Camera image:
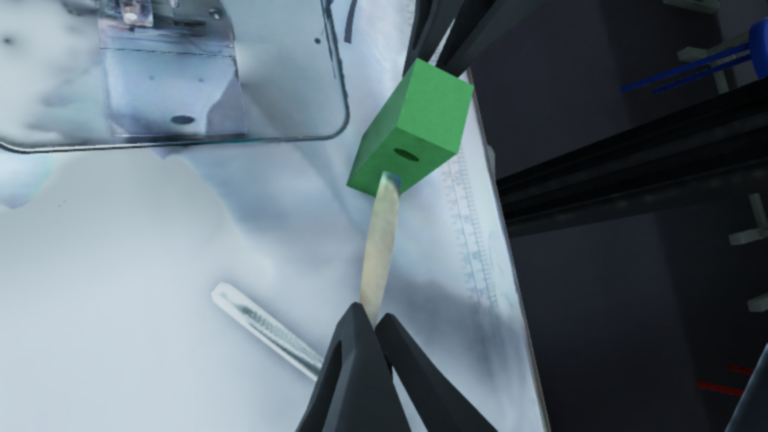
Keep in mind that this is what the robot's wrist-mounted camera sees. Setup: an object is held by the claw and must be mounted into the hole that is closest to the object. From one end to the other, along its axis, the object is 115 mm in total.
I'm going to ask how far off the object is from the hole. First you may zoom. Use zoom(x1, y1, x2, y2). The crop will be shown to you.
zoom(310, 110, 470, 270)
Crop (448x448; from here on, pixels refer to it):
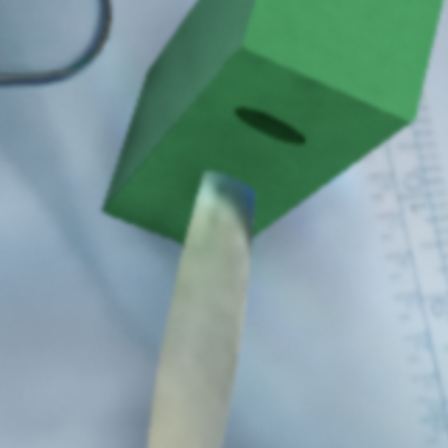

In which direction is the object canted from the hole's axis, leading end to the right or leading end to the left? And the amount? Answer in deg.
left, 5°

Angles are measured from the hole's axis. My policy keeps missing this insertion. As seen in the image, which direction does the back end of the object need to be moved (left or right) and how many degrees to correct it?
Left, 5 degrees

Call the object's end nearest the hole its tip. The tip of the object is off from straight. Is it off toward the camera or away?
away

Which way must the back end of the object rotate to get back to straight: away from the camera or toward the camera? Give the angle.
Away from the camera, 12°

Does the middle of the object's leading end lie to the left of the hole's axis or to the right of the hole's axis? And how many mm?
left, 3.7 mm

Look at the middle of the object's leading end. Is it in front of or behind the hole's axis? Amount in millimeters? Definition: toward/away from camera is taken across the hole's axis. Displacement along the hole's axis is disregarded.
behind, 4.5 mm

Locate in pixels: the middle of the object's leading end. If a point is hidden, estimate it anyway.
(230, 184)

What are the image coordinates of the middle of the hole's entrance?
(270, 126)

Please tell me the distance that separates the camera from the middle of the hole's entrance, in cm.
18.8 cm

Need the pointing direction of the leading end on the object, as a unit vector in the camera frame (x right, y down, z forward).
[0.15, -0.85, 0.50]

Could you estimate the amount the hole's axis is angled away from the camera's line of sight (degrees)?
63°

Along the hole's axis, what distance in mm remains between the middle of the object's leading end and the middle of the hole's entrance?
10.1 mm

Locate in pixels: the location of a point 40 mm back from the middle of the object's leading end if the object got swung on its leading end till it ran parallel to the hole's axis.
(163, 411)
